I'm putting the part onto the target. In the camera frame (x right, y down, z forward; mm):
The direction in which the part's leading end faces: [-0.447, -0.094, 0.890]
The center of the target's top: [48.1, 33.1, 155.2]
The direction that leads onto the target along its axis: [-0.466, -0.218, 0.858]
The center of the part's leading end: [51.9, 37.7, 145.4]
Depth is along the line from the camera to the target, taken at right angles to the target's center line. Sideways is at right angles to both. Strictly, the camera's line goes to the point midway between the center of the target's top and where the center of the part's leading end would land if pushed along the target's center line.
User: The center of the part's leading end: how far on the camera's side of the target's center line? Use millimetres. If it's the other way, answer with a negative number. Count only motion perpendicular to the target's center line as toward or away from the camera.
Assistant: 0.1
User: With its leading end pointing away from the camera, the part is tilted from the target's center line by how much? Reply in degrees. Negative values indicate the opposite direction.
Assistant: 5
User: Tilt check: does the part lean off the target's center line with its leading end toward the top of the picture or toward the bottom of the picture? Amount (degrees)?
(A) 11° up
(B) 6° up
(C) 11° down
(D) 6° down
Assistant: D
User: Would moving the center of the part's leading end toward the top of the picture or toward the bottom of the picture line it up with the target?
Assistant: Up
